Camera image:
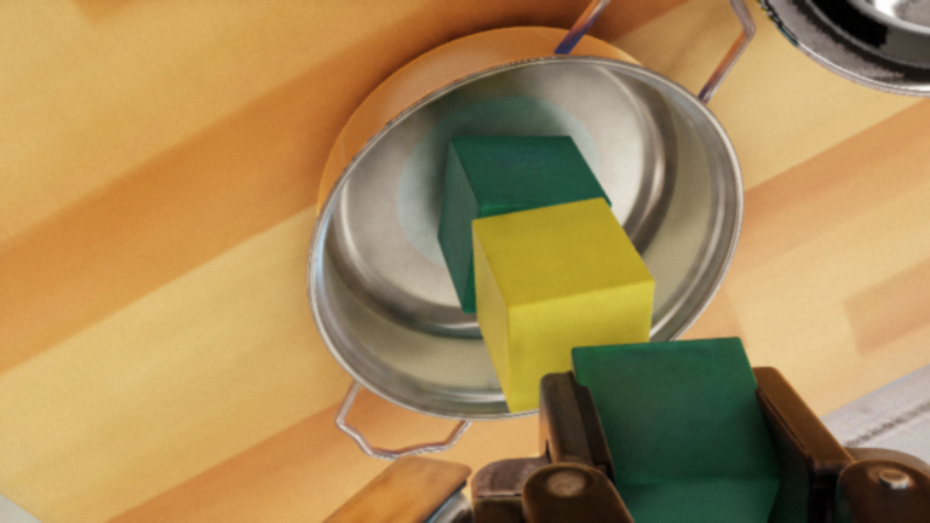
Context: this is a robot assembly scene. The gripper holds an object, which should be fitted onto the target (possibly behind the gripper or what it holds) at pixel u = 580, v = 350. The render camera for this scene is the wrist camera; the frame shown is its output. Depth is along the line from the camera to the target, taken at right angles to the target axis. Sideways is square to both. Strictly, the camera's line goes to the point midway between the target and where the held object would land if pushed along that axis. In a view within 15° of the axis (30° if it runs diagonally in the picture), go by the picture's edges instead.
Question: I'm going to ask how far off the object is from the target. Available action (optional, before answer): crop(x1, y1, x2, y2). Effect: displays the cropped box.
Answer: crop(410, 123, 810, 523)
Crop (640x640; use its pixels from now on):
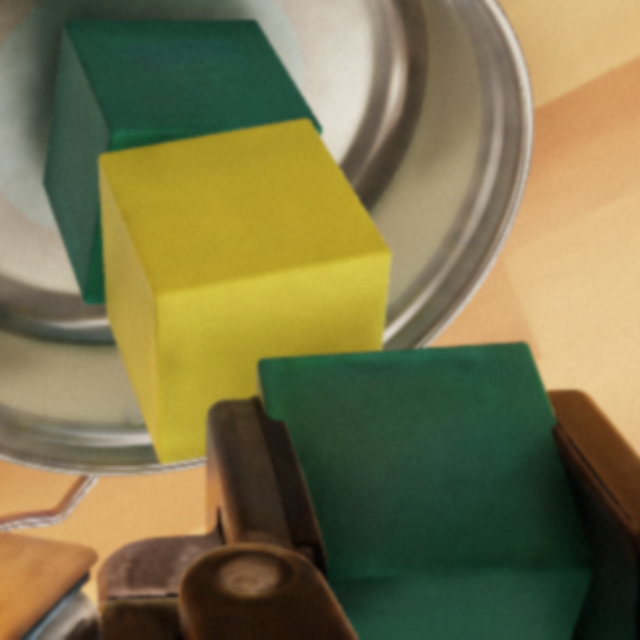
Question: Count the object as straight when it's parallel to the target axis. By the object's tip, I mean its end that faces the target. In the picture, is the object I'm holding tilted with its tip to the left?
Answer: No
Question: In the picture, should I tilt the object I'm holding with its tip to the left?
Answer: Yes
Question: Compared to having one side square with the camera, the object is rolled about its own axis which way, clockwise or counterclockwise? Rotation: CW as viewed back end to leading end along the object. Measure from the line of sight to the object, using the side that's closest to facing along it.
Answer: clockwise
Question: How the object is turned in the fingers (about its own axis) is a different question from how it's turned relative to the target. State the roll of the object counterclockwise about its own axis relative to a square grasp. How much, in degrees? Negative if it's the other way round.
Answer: 1.5
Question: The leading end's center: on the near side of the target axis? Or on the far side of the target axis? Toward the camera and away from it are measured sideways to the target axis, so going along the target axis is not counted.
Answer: near side
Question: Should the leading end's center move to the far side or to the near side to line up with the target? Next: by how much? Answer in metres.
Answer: far side, 0.0009 m
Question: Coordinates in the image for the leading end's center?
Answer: [382, 437]
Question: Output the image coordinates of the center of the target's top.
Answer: [272, 364]
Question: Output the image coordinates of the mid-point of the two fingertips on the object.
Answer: [396, 466]
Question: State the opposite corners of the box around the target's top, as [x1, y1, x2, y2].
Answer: [154, 251, 395, 469]
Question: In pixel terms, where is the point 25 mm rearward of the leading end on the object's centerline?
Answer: [428, 626]
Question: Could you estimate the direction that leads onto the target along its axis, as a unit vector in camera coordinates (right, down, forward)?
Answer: [-0.22, -0.60, 0.77]
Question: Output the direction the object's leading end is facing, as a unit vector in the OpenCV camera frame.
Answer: [-0.04, -0.65, 0.76]
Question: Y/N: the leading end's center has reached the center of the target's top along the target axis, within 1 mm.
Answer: no
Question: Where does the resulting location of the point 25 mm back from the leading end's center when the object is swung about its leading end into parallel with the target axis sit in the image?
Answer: [474, 614]
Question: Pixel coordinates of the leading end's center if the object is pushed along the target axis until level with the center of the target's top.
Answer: [327, 332]
